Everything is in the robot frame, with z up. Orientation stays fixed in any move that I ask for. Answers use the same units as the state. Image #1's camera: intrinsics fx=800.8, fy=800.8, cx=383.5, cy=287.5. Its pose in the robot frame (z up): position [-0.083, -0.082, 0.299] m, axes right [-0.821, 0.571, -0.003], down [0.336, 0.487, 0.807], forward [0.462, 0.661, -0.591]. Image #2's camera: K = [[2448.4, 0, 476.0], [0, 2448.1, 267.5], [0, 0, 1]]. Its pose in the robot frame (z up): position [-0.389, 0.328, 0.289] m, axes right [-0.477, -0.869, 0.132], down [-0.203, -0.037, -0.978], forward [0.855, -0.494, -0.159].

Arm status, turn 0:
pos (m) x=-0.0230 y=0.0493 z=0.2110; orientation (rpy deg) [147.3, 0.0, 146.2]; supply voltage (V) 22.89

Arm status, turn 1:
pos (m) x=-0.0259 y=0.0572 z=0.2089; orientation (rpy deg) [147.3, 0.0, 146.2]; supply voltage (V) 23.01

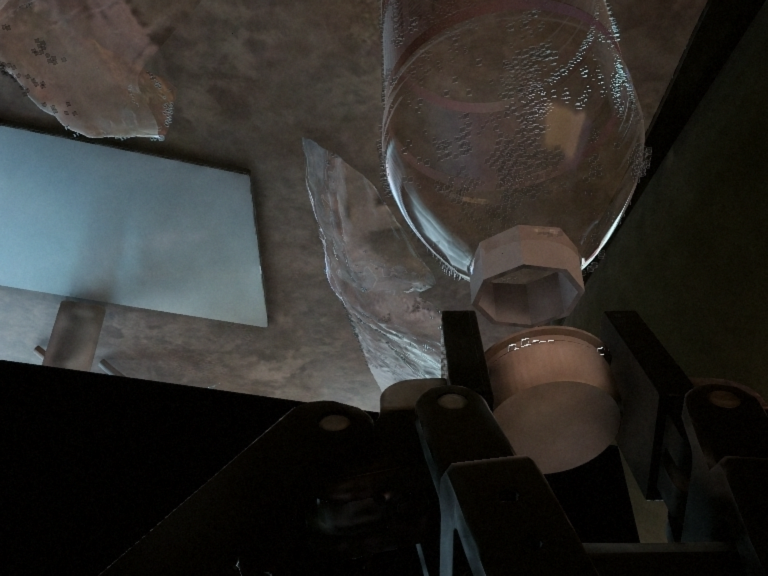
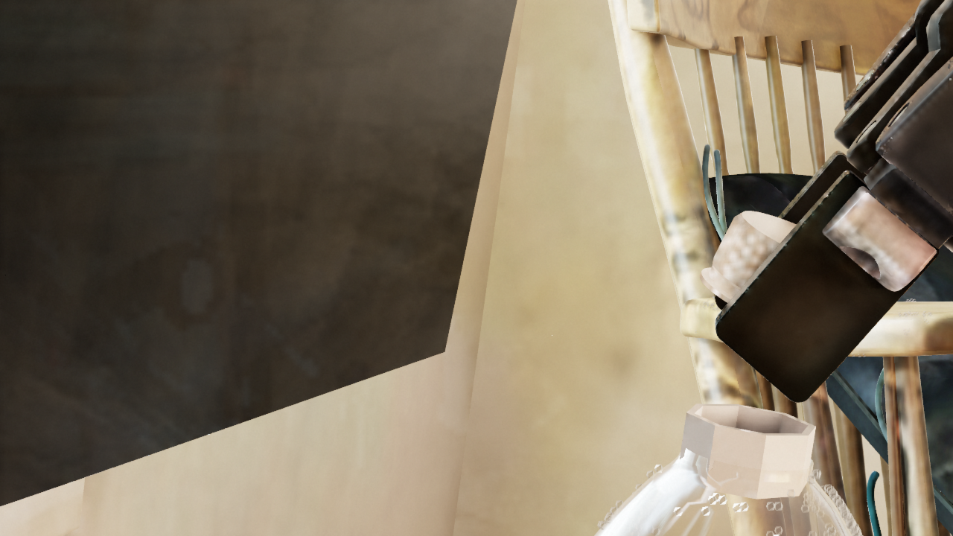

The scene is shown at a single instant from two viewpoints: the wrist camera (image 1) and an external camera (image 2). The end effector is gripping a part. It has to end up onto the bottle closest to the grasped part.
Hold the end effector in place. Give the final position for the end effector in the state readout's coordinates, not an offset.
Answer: x=-0.0259 y=0.0572 z=0.2089
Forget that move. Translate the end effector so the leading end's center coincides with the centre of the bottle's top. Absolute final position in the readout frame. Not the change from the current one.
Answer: x=-0.0252 y=0.0578 z=0.1876
